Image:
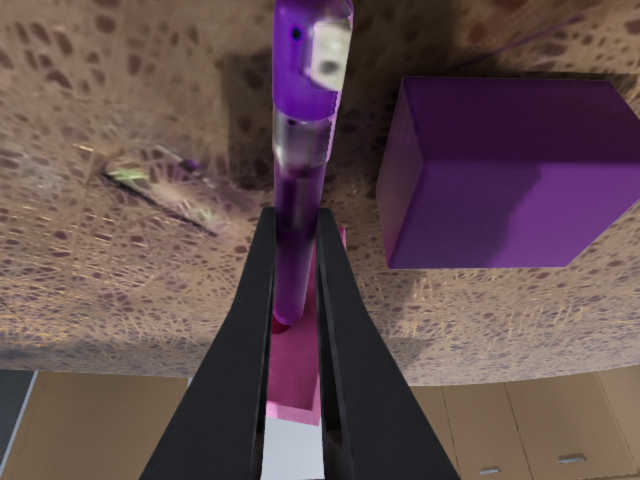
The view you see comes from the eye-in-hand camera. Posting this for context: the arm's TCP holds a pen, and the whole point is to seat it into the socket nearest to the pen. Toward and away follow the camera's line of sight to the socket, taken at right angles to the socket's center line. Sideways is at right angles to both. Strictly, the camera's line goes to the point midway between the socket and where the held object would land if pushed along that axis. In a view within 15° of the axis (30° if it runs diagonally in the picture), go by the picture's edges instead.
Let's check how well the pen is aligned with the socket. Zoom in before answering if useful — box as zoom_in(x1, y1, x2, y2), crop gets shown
zoom_in(240, 260, 340, 360)
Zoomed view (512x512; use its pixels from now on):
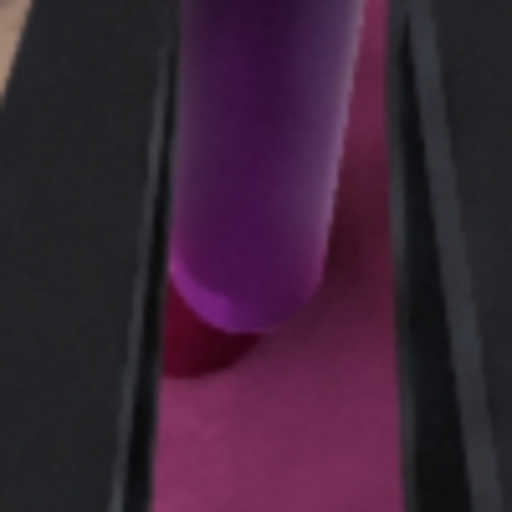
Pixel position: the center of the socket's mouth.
(192, 298)
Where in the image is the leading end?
(245, 273)
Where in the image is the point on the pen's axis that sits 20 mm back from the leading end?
(253, 171)
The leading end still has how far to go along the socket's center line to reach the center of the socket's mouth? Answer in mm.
2 mm
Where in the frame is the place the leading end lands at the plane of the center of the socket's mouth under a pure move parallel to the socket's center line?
(248, 284)
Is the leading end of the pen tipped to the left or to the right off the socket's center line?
Left
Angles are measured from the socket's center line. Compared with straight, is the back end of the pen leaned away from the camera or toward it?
Toward the camera
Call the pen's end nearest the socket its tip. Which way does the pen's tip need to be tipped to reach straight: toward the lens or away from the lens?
Toward the lens, by 4°.
